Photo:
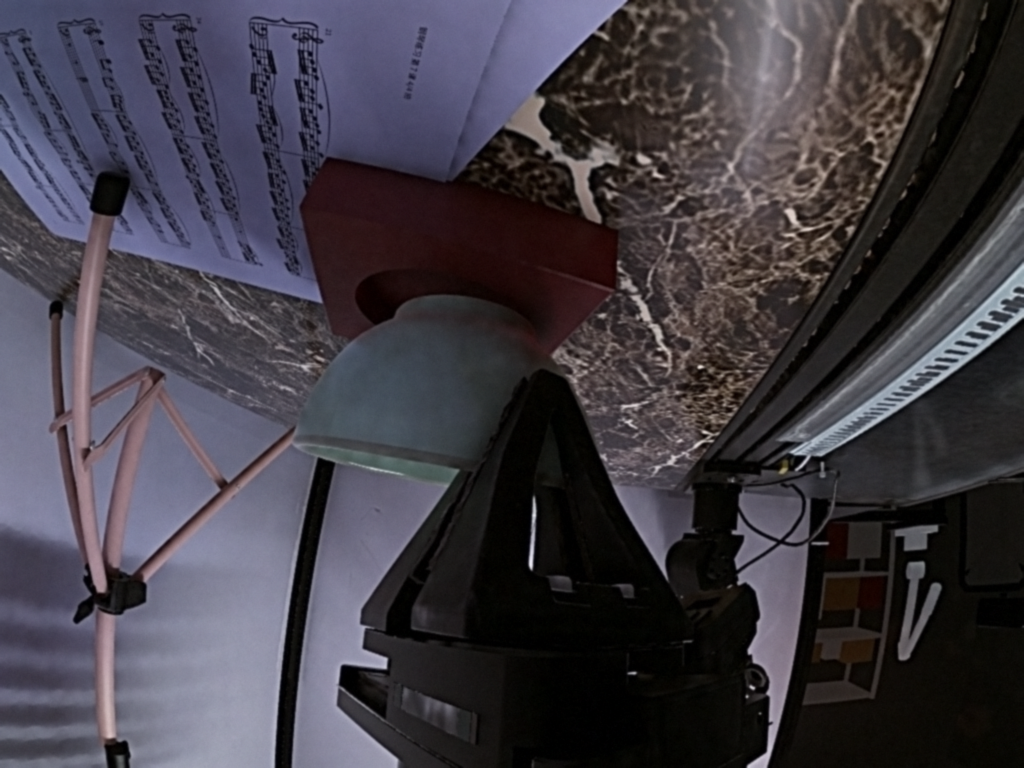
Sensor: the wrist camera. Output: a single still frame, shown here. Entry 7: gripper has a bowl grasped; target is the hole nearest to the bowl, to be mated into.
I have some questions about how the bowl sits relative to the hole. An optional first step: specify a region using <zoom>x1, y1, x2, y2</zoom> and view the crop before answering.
<zoom>240, 200, 620, 580</zoom>
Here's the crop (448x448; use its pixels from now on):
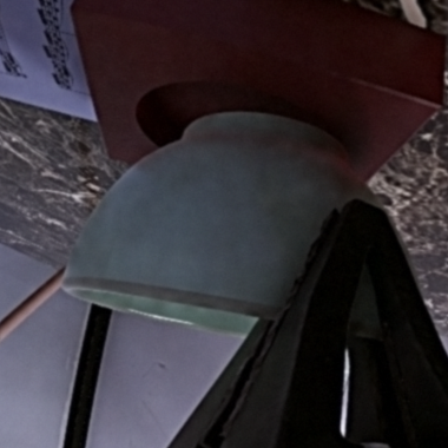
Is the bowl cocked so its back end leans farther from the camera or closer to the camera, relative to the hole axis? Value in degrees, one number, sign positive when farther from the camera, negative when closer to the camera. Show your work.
If it were straight, the bowl would be seen about 65° from end-on
It's seen about 67° from end-on
Its back end leans 67 - 65 = 2° farther from the camera, so its leading end points closer to the camera
Answer: 2
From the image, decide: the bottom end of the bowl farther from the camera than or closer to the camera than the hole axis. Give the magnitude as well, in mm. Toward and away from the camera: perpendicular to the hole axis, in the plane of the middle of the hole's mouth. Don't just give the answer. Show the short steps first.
Leading end at (265, 149), hole at (236, 140)
Gap along the axis ≈ 3.2 mm
Pushed straight in, it lands at (267, 141)
Its miss has a component of 6.2 px closer to the camera
Scale that way ≈ 1.24 px/mm
Offset = 6.2 / 1.24 = 5.0 mm
Answer: Closer, 5.0 mm
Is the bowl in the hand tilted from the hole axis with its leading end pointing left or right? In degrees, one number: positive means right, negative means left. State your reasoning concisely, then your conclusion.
Leading end at (265, 149)
50 mm back along its center line: (243, 291)
If it were straight, that would be at (235, 289)
The difference has a component of 8.6 px right
At about 3.12 px/mm, that's 8.6 / 3.12 = 2.8 mm
Its back end leans asin(2.8 / 50) = 3° that way, so its leading end points left
Answer: -3
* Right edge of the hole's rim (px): (338, 164)
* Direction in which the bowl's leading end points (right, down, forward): [0.12, -0.95, 0.28]
